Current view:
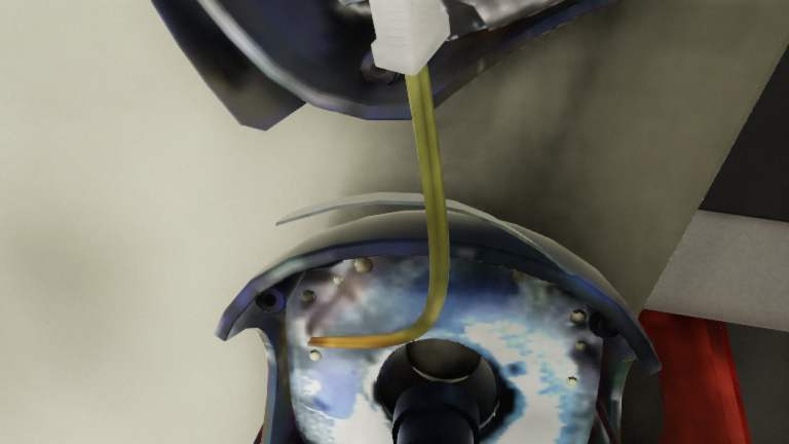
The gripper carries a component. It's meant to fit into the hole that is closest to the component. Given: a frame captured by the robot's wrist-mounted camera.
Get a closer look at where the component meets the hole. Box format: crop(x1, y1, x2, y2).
crop(330, 234, 540, 444)
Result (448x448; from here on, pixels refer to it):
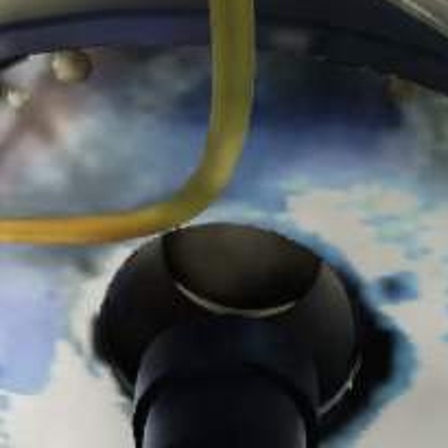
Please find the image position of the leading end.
(227, 381)
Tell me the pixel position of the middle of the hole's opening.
(229, 336)
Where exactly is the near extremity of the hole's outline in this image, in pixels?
(244, 224)
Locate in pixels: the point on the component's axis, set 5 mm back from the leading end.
(225, 421)
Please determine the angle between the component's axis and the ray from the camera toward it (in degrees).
41°
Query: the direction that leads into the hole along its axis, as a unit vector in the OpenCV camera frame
[0.14, -0.39, 0.91]
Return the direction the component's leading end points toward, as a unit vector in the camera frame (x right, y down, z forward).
[0.09, -0.43, 0.90]
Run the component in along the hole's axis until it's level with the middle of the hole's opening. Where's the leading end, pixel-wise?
(230, 359)
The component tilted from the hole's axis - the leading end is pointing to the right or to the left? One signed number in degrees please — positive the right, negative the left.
-4
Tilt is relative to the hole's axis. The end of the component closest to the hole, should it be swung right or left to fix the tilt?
It should be swung right.
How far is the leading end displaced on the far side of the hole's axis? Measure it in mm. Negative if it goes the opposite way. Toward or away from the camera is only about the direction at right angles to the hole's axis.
2.5
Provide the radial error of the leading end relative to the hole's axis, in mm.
2.6 mm
